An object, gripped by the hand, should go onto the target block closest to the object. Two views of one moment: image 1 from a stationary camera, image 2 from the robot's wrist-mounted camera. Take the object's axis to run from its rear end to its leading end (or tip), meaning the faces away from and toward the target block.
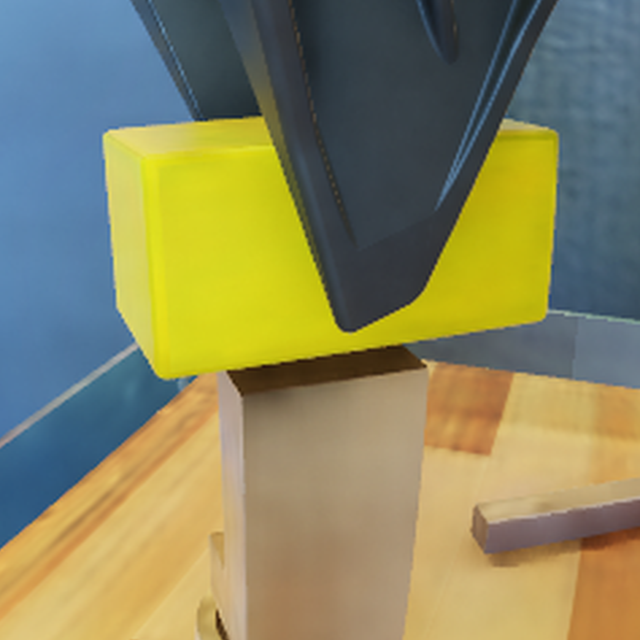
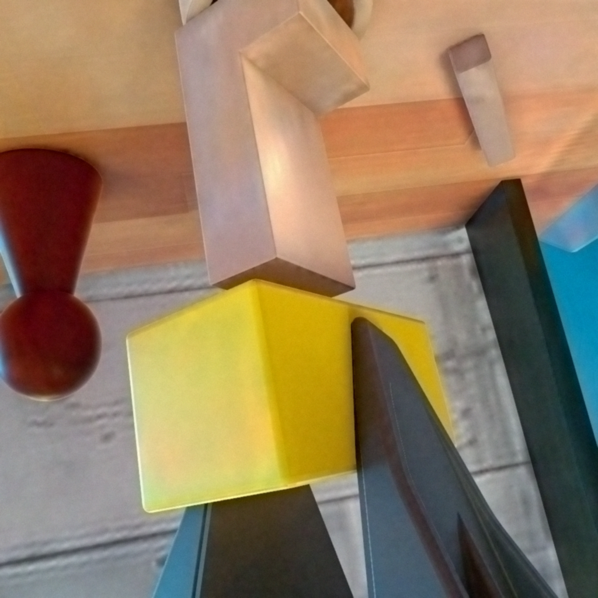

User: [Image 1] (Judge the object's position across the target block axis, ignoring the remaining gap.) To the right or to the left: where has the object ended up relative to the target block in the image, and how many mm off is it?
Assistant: To the right, 2 mm
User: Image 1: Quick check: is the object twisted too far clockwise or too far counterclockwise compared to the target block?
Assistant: counterclockwise
